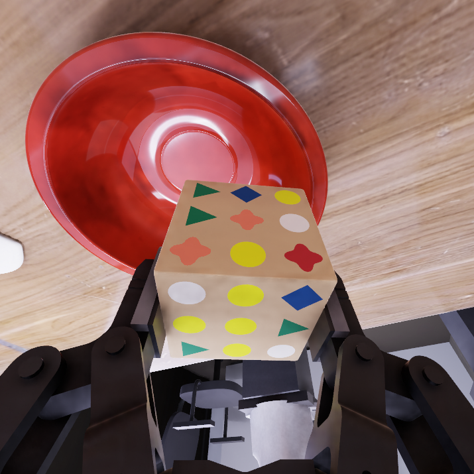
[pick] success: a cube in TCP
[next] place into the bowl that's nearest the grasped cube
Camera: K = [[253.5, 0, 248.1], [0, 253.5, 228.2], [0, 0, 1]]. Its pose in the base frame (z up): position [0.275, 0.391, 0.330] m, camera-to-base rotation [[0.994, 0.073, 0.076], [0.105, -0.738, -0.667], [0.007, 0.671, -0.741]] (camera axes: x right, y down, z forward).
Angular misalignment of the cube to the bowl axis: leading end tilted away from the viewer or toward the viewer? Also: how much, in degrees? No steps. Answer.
Away, 3.1 degrees
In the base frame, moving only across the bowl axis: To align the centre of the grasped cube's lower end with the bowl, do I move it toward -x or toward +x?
-x
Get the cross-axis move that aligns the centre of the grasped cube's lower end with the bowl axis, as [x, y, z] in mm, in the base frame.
[-32.3, -3.0, 0.0]
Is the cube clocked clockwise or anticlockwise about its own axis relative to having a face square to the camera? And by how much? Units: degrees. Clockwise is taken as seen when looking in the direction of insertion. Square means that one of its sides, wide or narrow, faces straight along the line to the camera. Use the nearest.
Clockwise, 4.9 degrees
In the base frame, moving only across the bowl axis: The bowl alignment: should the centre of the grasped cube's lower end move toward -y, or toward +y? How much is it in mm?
-y, 3.0 mm
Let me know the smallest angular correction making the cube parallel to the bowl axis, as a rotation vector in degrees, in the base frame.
[3, -1, 0]
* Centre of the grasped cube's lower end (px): (240, 229)
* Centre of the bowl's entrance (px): (186, 208)
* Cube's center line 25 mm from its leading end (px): (240, 263)
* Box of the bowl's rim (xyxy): [44, 61, 312, 282]
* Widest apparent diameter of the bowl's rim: 274 px
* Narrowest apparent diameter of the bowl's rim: 212 px
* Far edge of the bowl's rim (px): (181, 281)
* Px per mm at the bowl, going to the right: 1.7
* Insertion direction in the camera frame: [-0.01, -0.67, 0.74]
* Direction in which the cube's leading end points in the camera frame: [-0.02, -0.63, 0.77]
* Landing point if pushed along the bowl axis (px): (241, 209)
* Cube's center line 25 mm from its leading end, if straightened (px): (239, 265)
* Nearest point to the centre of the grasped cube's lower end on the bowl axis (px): (180, 229)
